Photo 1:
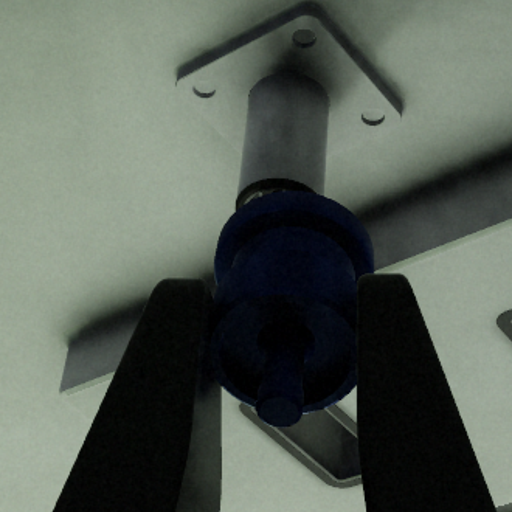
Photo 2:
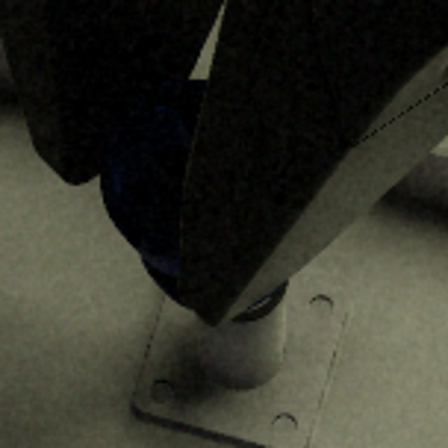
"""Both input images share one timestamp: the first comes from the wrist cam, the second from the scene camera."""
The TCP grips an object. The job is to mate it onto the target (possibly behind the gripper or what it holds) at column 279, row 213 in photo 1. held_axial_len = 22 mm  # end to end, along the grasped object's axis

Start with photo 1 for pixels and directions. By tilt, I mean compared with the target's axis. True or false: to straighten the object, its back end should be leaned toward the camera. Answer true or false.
false

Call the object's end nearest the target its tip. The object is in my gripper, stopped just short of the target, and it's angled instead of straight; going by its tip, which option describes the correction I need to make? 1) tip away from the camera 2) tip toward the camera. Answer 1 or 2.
2

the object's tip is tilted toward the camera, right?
no

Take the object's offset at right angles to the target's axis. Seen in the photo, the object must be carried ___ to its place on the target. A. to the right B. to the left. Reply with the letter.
B

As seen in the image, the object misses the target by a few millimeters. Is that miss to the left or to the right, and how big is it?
To the right, 2 mm
